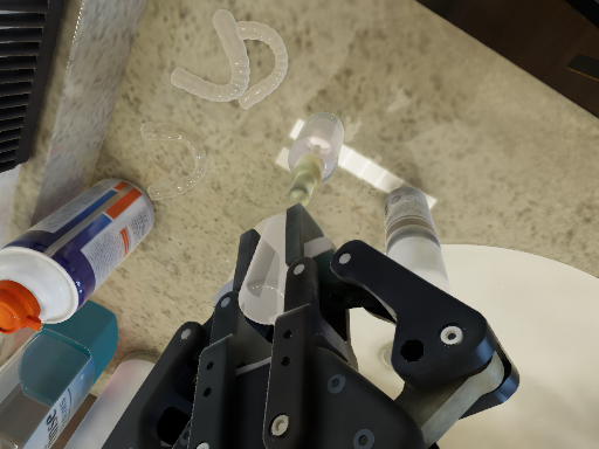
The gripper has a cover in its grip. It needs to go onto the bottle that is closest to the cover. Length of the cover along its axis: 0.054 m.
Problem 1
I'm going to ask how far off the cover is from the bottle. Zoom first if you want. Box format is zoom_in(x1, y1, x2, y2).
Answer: zoom_in(240, 150, 370, 280)
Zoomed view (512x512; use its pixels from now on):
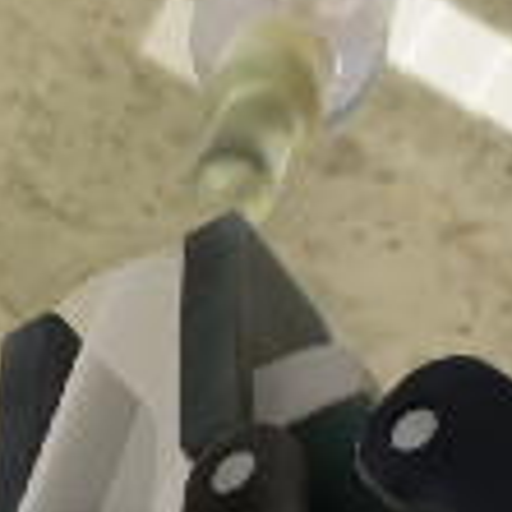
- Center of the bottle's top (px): (231, 191)
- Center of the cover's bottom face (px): (183, 327)
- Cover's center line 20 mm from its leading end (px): (159, 416)
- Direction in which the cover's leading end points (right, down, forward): [0.10, -0.46, 0.88]

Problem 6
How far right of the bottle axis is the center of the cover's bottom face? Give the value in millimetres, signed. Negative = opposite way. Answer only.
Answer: 0

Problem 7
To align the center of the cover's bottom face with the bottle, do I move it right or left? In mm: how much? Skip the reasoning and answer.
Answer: 0 mm

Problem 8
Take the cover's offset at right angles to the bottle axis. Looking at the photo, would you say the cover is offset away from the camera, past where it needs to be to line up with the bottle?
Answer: Yes

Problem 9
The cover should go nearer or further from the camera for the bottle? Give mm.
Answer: Nearer, 3 mm.
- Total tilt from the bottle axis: 2.3°
